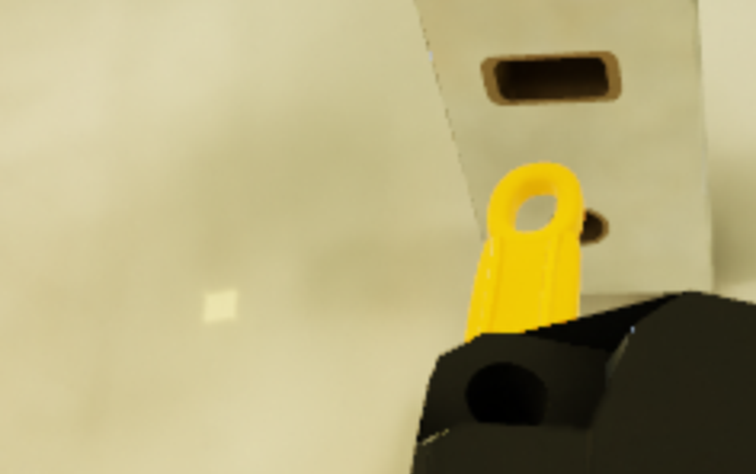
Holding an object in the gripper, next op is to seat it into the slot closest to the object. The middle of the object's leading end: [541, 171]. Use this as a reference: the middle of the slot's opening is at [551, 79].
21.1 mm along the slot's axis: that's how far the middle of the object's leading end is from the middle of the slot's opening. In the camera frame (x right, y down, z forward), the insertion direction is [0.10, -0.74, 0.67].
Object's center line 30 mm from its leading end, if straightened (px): [526, 296]
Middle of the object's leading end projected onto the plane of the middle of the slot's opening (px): [550, 95]
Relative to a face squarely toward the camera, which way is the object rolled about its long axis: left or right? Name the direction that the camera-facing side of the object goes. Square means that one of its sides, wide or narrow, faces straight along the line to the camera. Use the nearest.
Left
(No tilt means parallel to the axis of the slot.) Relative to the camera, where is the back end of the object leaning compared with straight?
Toward the camera
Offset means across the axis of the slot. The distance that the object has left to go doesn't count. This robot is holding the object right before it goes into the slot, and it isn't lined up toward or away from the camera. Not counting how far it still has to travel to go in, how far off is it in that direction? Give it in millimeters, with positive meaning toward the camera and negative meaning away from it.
-5 mm
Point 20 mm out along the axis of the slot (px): [543, 151]
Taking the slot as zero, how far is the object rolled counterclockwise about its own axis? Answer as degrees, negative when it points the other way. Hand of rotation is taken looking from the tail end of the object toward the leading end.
3.6
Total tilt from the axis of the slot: 6.5 degrees
